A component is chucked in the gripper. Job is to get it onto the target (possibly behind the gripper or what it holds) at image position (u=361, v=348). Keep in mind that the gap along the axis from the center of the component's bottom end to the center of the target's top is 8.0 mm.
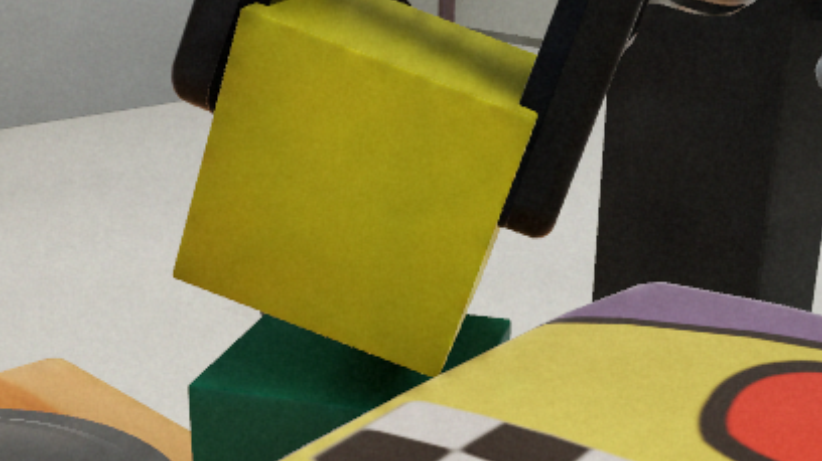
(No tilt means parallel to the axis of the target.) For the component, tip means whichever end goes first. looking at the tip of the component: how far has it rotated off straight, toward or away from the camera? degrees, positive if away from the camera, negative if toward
+5°
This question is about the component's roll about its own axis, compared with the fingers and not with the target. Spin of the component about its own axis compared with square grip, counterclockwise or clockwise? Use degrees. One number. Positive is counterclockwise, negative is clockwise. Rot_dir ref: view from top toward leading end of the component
1
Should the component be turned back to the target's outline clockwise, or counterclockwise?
clockwise
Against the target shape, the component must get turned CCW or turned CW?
CW
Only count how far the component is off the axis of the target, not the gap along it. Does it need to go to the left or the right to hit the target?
right
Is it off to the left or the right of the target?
left
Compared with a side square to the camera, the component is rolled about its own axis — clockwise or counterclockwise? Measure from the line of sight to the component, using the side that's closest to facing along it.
clockwise
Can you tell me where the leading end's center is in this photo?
(341, 278)
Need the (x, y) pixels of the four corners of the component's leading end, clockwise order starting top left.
(170, 277), (263, 195), (481, 279), (437, 381)
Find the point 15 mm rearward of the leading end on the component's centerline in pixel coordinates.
(380, 157)
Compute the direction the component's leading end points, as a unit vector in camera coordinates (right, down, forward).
[-0.33, 0.85, 0.40]
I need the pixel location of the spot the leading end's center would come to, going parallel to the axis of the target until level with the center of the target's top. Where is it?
(341, 344)
